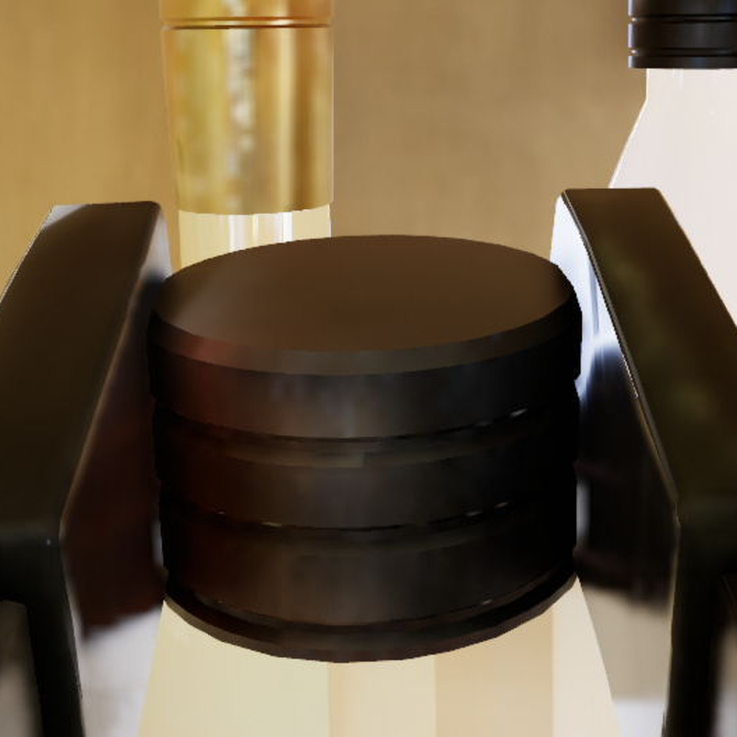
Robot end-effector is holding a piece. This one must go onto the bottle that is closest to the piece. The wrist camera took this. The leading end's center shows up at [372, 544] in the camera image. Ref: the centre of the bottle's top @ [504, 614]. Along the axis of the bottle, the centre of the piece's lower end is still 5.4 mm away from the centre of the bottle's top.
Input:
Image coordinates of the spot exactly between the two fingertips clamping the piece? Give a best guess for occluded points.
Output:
[366, 323]

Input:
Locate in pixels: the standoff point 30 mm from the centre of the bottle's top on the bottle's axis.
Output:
[499, 192]

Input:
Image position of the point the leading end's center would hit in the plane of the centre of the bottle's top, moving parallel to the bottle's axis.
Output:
[374, 617]

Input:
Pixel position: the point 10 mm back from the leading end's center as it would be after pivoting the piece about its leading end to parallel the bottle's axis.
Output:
[368, 405]

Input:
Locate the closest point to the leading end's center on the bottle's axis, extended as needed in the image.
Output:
[503, 541]

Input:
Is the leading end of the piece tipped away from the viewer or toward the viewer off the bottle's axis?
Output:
away

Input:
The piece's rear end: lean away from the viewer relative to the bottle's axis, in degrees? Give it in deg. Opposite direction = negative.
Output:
-4

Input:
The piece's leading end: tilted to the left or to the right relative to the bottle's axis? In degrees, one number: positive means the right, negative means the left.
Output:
0

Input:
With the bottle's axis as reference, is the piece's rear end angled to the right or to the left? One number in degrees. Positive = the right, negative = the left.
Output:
0
